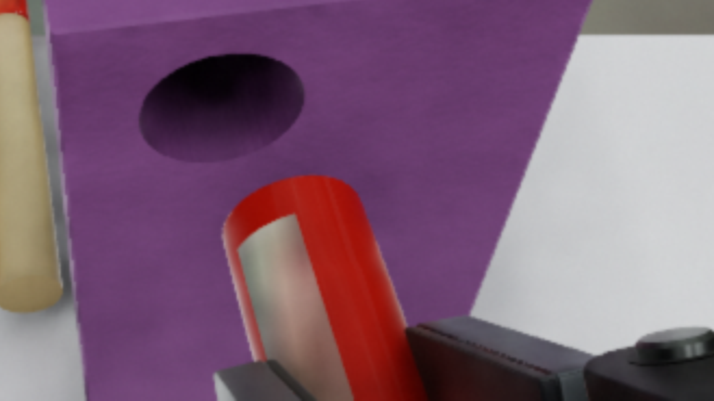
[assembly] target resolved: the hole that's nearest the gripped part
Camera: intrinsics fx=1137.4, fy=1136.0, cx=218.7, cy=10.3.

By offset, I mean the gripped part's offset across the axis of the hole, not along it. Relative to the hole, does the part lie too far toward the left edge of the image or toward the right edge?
It lies too far toward the right edge.
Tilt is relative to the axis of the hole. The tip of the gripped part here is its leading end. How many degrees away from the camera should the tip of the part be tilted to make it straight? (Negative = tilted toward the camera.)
-3°
